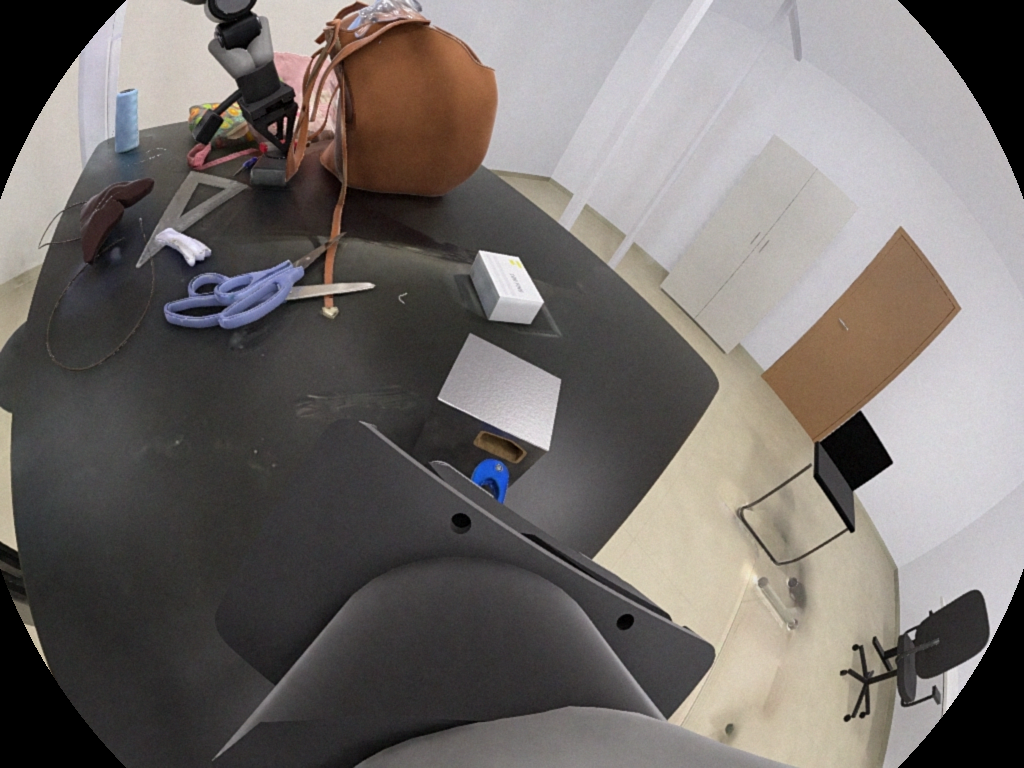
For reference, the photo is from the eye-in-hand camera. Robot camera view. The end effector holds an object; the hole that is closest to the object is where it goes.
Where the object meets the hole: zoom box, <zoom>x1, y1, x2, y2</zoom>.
<zoom>450, 400, 550, 500</zoom>
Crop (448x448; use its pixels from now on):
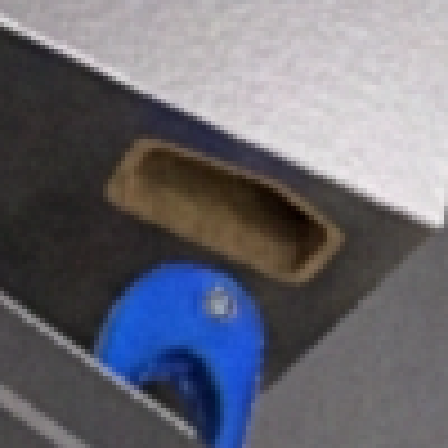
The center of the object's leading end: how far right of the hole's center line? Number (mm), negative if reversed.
0
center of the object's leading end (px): (204, 281)
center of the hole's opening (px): (228, 210)
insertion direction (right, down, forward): [0.21, -0.67, 0.71]
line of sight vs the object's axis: 61.2 degrees
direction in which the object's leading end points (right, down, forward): [0.23, -0.72, 0.66]
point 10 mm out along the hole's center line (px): (208, 277)
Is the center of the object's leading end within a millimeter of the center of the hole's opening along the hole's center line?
no
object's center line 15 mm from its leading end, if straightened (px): (172, 389)
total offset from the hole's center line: 0 mm
